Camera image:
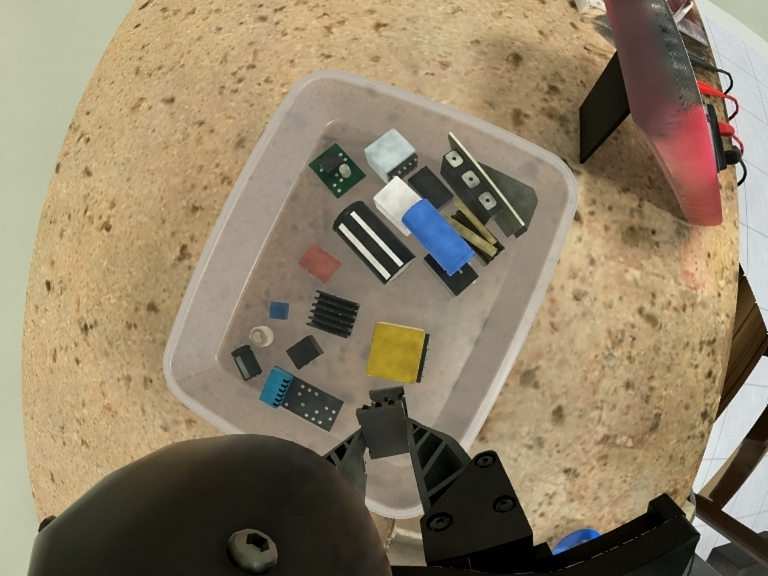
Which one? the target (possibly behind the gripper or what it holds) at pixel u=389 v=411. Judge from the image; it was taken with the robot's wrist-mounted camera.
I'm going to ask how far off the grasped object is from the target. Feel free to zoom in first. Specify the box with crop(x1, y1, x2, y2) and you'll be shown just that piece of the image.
crop(280, 320, 450, 490)
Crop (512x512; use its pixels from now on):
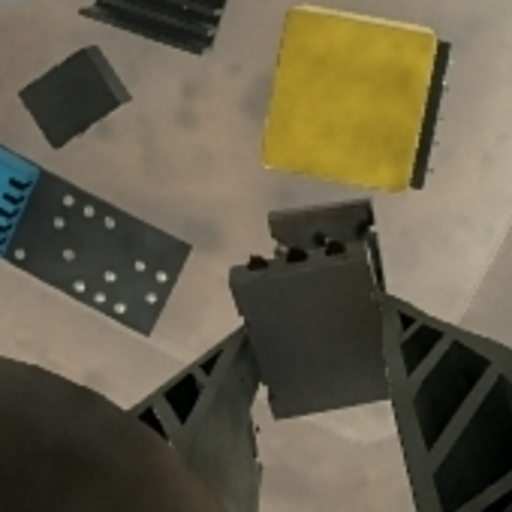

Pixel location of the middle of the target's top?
(329, 274)

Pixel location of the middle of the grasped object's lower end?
(318, 324)

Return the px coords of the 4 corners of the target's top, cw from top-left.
(266, 215), (372, 201), (392, 331), (288, 345)

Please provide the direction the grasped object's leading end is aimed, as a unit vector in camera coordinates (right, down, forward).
[0.00, -0.21, 0.98]

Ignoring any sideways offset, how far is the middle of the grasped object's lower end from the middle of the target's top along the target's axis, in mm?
45 mm

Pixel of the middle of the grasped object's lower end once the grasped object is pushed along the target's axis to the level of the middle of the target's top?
(337, 248)

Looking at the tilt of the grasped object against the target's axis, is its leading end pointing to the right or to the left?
Left

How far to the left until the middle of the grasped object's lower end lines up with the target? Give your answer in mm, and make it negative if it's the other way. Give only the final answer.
0

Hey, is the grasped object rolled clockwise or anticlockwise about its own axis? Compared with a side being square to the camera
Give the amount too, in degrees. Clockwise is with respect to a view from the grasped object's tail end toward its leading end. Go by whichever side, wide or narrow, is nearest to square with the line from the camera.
13° anticlockwise

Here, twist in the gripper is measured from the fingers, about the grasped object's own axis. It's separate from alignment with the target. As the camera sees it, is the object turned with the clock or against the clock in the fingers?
with

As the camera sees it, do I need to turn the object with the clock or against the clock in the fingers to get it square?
against

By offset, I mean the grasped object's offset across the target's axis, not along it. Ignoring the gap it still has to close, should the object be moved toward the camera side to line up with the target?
No

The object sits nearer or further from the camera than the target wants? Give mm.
Nearer, 5 mm.

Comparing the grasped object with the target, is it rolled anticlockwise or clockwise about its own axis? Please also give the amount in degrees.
4° anticlockwise

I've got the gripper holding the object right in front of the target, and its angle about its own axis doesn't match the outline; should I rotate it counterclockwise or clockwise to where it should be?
Rotate it 4° clockwise.

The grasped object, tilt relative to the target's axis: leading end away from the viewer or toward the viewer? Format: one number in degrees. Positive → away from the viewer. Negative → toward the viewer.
-14

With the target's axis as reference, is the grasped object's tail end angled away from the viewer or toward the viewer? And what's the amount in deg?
14° away
